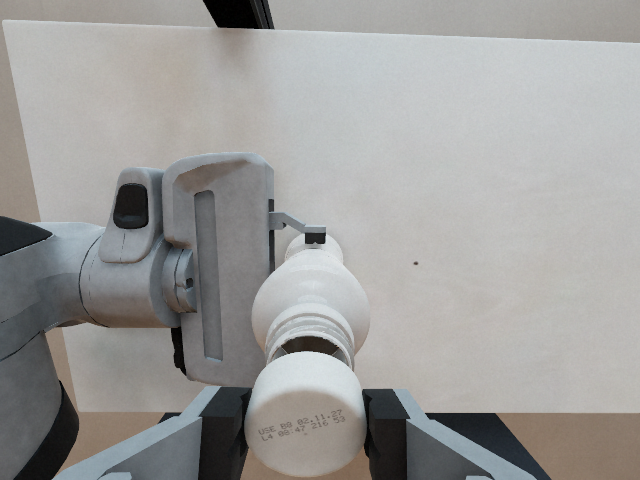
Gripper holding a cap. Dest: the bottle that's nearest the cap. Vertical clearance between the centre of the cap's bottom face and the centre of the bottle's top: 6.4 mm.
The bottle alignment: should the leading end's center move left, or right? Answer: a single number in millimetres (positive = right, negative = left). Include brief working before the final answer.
Leading end at (307, 396), bottle at (308, 372)
Gap along the axis ≈ 6.4 mm
Pushed straight on, it lands at (308, 381)
Its miss has a component of 0.3 px left
Scale that way ≈ 2.59 px/mm
Offset = 0.3 / 2.59 = 0.1 mm
=> 0.1

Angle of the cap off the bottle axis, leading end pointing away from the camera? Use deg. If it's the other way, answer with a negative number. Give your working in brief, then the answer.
If it were straight, the cap would be seen about 45° from end-on
It's seen about 49° from end-on
Its rear end leans 49 - 45 = 4° away from the camera, so its leading end points toward the camera
=> -4

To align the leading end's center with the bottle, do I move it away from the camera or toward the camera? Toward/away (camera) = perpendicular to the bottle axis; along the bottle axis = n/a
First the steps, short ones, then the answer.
Leading end at (307, 396), bottle at (308, 372)
Gap along the axis ≈ 6.4 mm
Pushed straight on, it lands at (308, 381)
Its miss has a component of 9.5 px away from the camera
Scale that way ≈ 2.29 px/mm
Offset = 9.5 / 2.29 = 4.1 mm
=> Toward

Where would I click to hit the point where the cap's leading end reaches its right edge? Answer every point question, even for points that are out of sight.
(361, 398)

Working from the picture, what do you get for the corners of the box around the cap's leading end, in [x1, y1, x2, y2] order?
[253, 350, 361, 436]

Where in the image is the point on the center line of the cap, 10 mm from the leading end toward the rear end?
(305, 425)

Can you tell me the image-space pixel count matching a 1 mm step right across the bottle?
2.6

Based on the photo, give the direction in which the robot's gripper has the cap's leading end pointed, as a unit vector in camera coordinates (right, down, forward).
[0.00, -0.24, 0.97]
